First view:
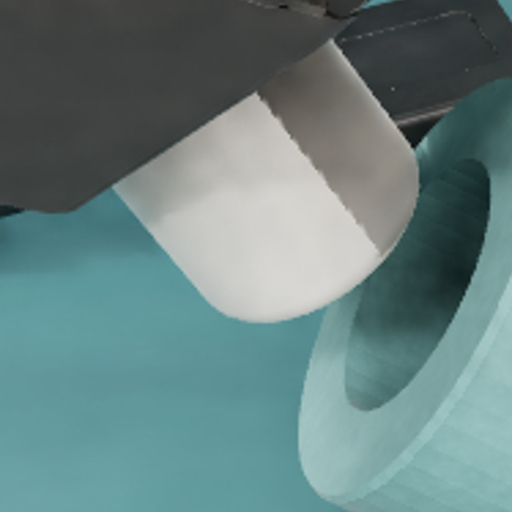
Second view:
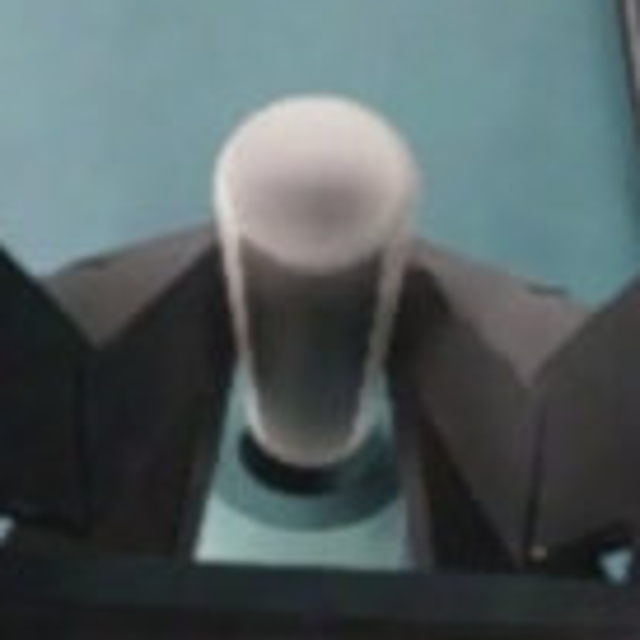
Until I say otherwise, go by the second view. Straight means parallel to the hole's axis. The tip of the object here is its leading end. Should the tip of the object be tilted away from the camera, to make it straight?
No
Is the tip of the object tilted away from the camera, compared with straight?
Yes
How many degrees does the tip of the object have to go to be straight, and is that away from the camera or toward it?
28.0°, toward the camera
